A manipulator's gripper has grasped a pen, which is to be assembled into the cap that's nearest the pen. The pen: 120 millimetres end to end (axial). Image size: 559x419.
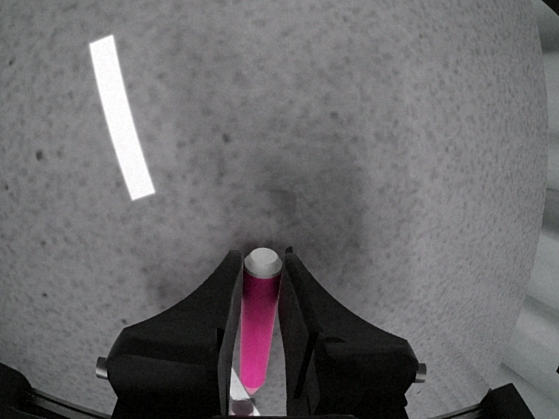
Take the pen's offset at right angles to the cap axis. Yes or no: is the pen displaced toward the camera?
No

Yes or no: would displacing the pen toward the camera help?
Yes

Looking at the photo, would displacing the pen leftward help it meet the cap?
Yes

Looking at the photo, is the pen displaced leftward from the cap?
No

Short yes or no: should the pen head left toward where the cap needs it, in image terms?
Yes

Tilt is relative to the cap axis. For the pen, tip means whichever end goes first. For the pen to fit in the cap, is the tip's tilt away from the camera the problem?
Yes

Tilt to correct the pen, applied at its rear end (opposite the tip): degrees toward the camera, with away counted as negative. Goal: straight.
-12°
